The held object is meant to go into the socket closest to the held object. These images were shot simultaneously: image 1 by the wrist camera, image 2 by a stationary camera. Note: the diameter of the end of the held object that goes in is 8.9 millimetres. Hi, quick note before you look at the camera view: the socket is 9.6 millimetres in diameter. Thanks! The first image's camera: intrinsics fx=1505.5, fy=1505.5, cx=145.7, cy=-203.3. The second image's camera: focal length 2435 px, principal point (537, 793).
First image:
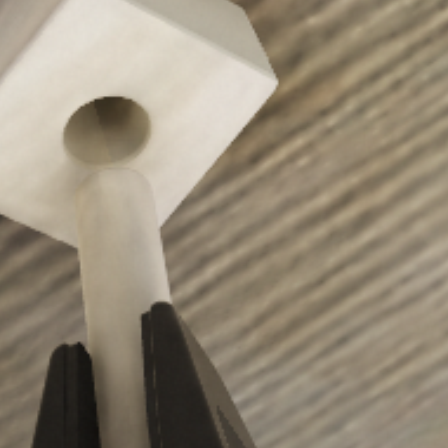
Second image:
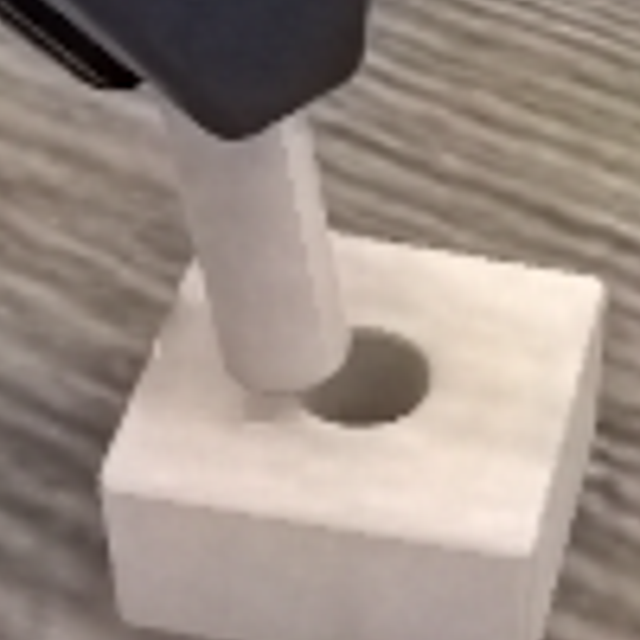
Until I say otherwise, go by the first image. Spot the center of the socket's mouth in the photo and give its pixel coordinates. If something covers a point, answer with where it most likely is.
(107, 135)
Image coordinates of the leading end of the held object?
(112, 193)
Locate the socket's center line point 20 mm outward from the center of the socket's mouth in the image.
(145, 261)
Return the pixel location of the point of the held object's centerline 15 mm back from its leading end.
(129, 302)
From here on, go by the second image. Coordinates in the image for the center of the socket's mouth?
(359, 372)
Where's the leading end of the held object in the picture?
(287, 355)
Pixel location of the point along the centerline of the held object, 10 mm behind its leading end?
(261, 239)
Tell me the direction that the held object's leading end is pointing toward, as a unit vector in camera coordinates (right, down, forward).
[0.09, 0.62, 0.78]
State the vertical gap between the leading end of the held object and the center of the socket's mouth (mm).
3.5
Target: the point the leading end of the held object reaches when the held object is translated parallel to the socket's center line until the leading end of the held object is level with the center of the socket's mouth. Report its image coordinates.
(289, 392)
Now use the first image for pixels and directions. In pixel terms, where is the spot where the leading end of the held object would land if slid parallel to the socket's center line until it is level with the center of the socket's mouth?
(106, 173)
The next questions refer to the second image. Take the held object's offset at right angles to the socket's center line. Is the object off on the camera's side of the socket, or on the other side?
the camera's side
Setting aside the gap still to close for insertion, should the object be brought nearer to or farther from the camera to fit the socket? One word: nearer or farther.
farther
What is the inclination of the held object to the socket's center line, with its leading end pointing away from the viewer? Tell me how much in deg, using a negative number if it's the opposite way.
-2
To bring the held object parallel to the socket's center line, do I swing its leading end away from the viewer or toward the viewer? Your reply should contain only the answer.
away
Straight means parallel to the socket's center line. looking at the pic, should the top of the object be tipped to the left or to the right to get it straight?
right
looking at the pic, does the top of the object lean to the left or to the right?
left
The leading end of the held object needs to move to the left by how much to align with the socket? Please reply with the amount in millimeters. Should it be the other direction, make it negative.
-5.0
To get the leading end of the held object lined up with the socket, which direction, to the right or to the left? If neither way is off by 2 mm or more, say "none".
right
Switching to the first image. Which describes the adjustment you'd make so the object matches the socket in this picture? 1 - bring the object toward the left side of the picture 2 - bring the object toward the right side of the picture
2
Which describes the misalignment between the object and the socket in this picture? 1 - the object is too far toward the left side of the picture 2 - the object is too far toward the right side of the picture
1
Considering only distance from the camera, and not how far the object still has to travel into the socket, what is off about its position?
It is too far from the camera
